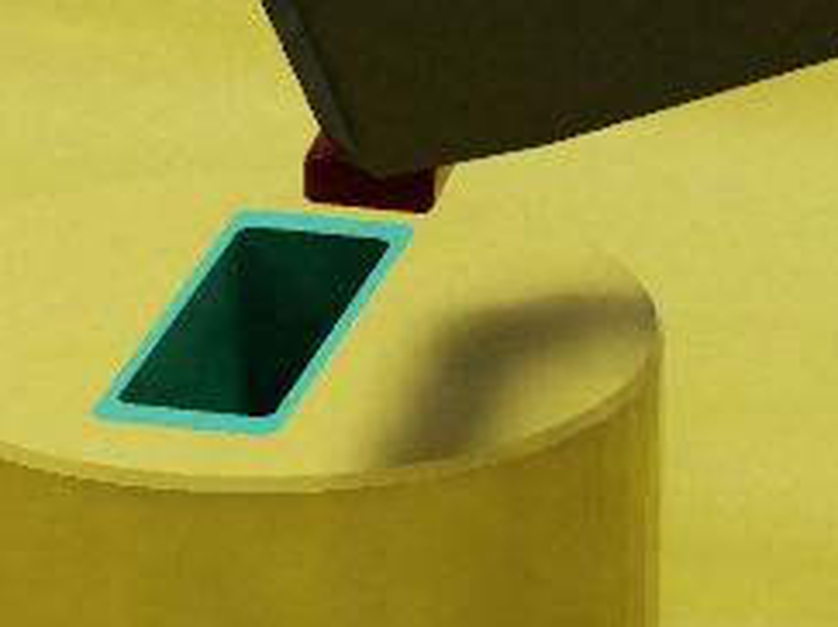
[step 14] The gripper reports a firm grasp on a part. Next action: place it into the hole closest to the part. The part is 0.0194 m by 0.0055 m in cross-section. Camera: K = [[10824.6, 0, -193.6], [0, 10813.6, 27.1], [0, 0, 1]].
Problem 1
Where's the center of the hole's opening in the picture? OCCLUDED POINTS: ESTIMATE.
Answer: (256, 319)
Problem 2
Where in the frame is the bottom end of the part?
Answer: (409, 130)
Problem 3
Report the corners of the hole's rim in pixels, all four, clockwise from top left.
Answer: (241, 225), (394, 239), (271, 418), (113, 402)
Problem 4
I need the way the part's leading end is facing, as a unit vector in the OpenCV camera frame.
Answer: [-0.01, 0.94, 0.35]
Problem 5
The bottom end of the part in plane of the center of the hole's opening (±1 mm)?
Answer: No
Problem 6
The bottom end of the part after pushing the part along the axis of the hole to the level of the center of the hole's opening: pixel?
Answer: (409, 389)
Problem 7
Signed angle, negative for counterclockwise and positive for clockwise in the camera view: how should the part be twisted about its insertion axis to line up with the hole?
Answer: 3.5°
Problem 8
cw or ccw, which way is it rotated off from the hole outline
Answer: ccw
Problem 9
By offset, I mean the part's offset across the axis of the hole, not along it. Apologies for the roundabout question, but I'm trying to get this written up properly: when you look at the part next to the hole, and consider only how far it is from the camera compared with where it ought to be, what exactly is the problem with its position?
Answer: It's too close to the camera
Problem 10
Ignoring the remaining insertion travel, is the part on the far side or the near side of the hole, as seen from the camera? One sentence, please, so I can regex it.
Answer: It is on the near side.
